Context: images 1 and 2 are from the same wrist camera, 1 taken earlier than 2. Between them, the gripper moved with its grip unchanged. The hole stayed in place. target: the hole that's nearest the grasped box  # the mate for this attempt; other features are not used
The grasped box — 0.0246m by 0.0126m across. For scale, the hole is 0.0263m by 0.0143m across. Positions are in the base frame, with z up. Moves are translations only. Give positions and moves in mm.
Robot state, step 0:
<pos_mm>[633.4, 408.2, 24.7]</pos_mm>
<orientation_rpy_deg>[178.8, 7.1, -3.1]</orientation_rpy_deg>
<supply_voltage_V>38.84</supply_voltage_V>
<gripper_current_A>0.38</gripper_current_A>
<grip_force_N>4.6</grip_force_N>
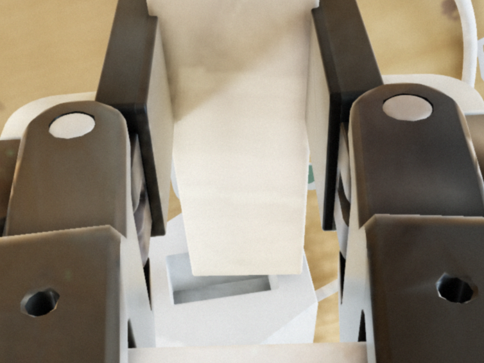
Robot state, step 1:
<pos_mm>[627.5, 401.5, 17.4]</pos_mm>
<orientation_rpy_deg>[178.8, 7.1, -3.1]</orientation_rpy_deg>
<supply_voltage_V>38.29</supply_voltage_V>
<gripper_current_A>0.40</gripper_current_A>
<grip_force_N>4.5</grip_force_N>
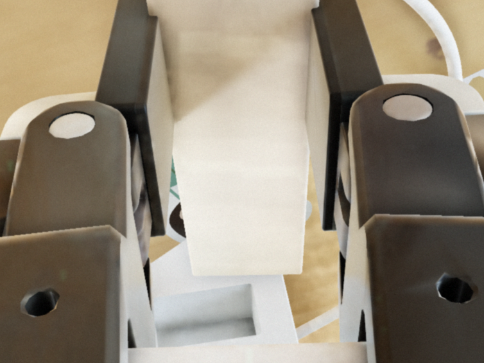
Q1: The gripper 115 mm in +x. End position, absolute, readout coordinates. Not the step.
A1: [742.5, 401.5, 17.4]
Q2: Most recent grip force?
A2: 4.5 N
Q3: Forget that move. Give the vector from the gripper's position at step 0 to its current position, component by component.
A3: [-5.9, -6.7, -7.3]
